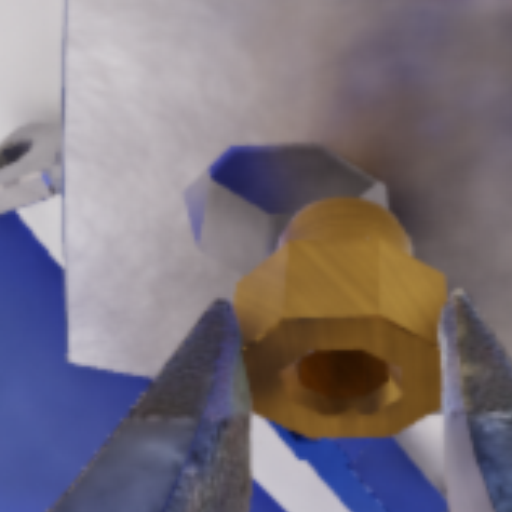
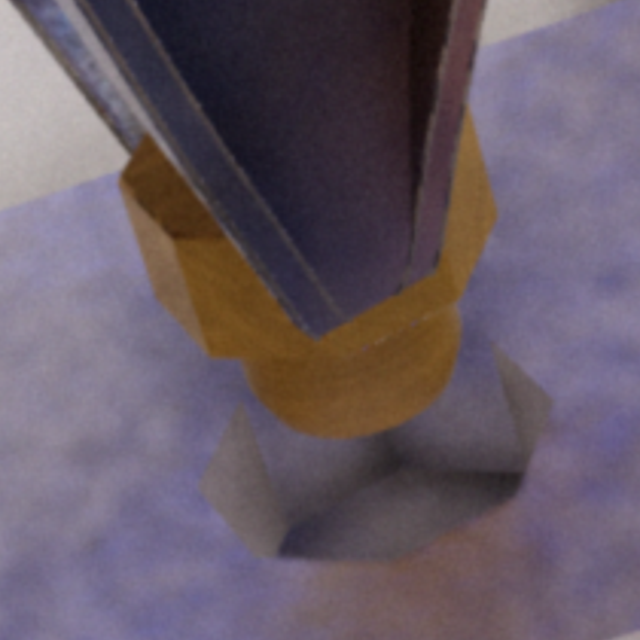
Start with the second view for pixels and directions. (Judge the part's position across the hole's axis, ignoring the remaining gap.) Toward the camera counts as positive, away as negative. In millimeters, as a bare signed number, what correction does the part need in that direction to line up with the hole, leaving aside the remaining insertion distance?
7.1

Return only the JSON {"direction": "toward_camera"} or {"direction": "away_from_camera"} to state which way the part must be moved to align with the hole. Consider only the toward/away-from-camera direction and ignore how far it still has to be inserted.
{"direction": "toward_camera"}

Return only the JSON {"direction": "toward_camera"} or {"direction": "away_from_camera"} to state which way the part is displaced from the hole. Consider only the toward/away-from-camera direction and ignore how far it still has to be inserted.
{"direction": "away_from_camera"}
